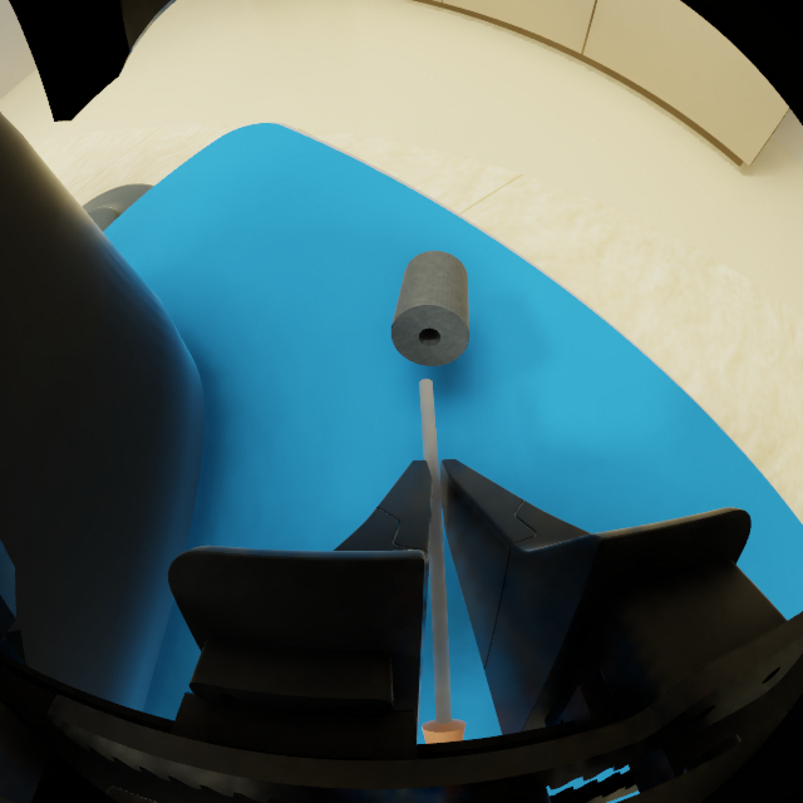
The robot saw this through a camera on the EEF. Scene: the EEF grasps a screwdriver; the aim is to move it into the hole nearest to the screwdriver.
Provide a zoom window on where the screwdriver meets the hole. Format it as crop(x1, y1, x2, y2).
crop(330, 270, 540, 480)
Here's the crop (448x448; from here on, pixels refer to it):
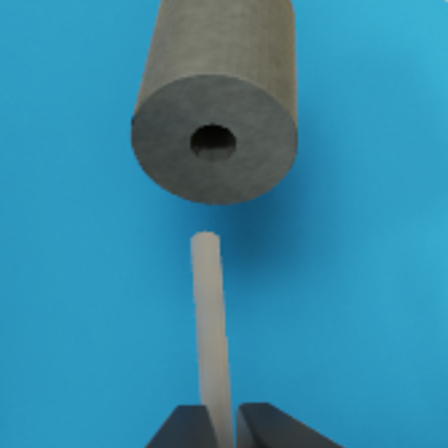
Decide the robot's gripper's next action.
Swing the screwdriver's back end 9° left and 17° closer to the camera, pivoting on its leading end. Move the screwdriver 4.3 mm closer to the camera. Then push it straight in.
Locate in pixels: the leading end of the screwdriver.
[204, 236]
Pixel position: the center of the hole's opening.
[213, 143]
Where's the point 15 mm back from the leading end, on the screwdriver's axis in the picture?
[210, 328]
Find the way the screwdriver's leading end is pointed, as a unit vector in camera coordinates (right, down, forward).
[-0.03, -0.89, 0.44]
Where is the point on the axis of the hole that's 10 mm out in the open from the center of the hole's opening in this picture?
[209, 182]
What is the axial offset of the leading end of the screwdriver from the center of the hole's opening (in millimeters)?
17.6
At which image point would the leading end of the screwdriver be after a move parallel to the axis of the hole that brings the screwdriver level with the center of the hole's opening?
[212, 163]
